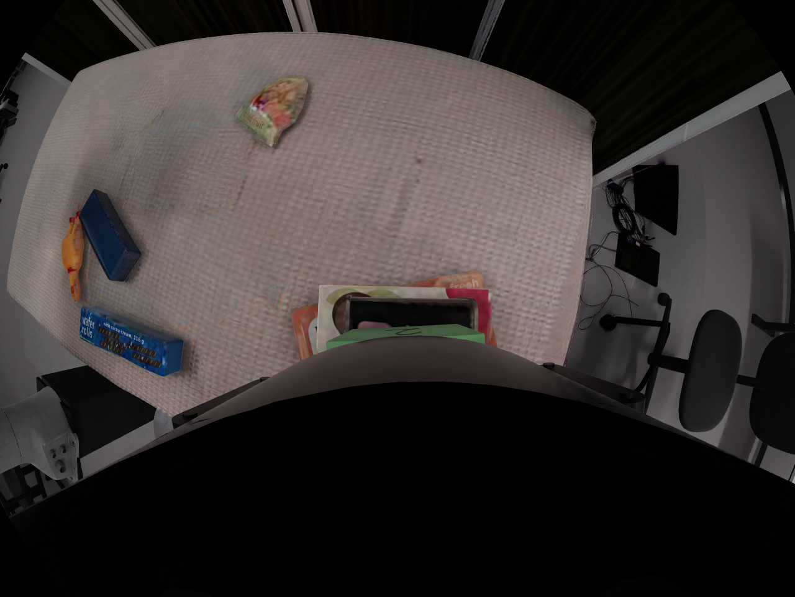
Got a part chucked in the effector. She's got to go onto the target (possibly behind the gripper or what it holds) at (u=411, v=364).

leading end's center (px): [407, 378]
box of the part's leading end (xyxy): [352, 323, 460, 428]
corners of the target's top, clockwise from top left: [344, 304], [478, 306], [472, 416], [345, 417]
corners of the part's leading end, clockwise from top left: [352, 328], [457, 323], [460, 423], [359, 428]
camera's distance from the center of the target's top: 20.6 cm
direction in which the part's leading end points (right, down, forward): [0.02, 0.02, 1.00]
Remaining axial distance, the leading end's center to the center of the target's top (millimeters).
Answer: Can't tell exactly when looking along the axis: about 0 to 19 mm. A look from the side would settle it.
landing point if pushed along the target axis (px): [407, 377]
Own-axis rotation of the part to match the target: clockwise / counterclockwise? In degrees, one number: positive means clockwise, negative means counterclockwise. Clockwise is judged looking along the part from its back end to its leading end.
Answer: 3.8
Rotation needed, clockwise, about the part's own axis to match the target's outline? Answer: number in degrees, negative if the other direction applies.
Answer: 3.8
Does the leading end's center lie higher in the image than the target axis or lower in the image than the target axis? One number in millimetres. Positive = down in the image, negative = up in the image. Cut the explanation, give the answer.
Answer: 8.8
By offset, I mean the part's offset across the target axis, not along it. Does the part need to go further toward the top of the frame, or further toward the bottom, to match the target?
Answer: Further toward the top
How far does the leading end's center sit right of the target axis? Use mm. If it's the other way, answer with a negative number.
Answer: -2.8
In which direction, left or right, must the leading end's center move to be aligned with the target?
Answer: right
